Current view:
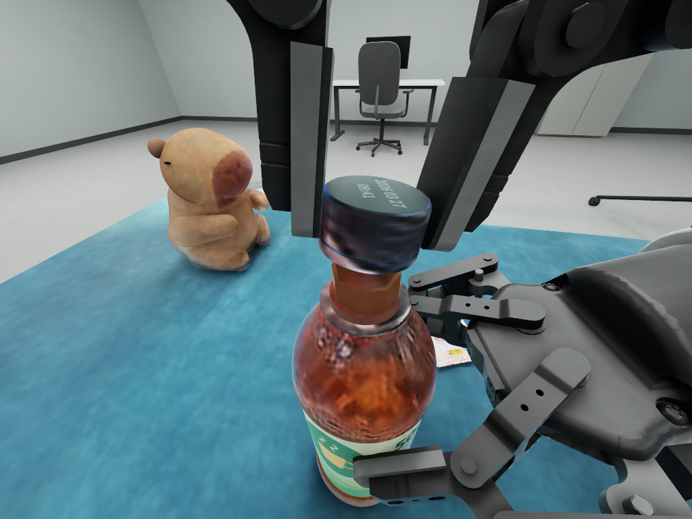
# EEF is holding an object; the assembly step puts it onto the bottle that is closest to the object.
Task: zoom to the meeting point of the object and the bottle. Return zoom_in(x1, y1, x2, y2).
zoom_in(270, 190, 460, 380)
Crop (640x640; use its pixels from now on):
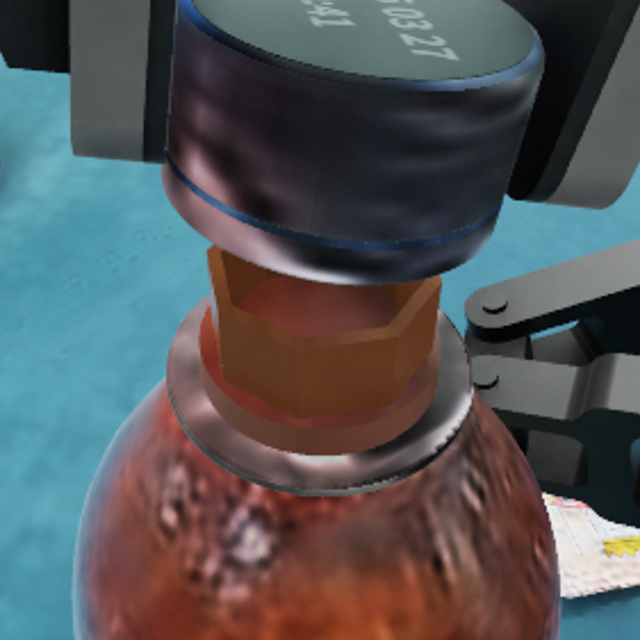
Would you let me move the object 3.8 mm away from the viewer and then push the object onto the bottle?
No. Swing the object's top 7° to the left and 4° toward the viewer, pivoting on its bottom. Then make that move, and push it straight on.
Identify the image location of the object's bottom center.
[327, 182]
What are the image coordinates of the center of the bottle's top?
[320, 264]
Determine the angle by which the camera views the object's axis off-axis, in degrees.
60°
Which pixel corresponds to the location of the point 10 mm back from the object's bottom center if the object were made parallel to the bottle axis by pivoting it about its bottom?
[332, 77]
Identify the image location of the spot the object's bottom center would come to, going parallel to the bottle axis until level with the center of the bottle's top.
[323, 289]
